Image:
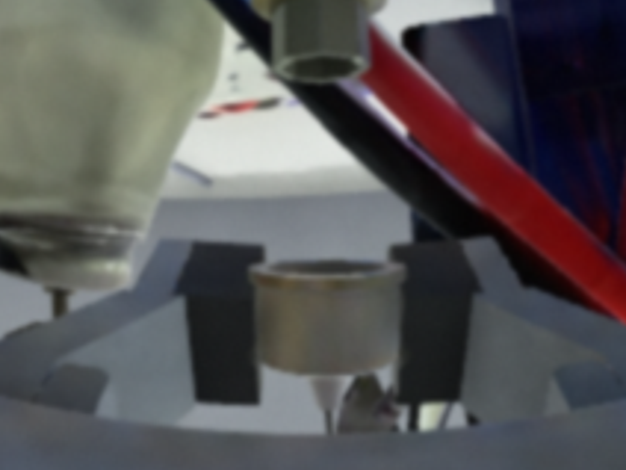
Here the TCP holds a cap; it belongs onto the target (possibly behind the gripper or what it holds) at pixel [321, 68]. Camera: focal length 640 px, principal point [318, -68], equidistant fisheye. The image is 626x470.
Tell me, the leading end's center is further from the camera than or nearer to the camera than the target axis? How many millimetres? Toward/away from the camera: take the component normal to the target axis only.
1.9 mm nearer
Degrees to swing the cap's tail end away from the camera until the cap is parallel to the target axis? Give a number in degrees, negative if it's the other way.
-7
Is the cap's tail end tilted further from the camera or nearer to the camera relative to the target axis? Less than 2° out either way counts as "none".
further
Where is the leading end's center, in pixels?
[327, 267]
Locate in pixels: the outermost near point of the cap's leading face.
[327, 277]
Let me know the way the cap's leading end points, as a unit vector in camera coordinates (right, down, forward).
[-0.01, -0.92, 0.39]
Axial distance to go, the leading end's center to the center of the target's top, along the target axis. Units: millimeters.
27.5 mm
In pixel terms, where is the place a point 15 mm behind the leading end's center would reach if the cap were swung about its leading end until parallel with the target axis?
[331, 381]
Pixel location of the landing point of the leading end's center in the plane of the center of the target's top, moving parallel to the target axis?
[320, 64]
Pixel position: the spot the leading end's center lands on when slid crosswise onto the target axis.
[328, 267]
